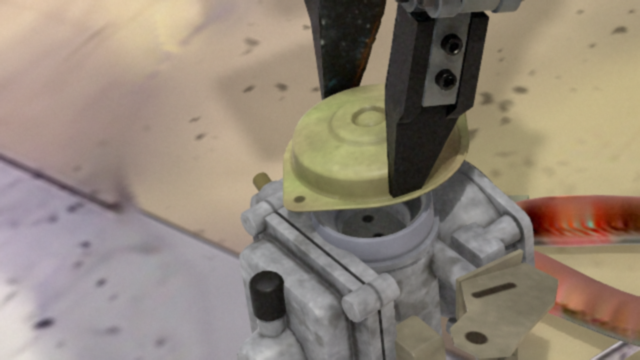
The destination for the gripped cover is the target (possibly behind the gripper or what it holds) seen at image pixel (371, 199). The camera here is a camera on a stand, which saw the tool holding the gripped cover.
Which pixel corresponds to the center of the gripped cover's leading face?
(375, 151)

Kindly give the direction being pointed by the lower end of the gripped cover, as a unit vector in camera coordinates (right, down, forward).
[0.16, 0.80, 0.58]

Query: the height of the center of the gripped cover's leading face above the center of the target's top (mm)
9.5

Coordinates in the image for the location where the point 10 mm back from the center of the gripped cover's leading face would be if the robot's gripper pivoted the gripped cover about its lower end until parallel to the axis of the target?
(373, 123)

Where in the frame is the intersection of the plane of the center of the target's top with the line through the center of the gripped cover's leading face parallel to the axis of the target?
(378, 177)

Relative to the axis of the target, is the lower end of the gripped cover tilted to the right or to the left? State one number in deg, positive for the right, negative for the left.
+4

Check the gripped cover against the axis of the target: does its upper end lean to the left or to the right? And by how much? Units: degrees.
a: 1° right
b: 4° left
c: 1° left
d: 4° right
b

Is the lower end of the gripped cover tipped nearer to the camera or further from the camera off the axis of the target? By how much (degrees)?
4° nearer

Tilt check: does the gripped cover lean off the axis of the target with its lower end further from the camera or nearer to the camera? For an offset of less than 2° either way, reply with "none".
nearer

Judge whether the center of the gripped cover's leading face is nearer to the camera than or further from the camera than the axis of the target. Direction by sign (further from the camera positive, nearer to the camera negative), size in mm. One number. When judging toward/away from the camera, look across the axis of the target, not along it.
+9.3

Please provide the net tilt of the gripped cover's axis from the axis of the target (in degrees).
6
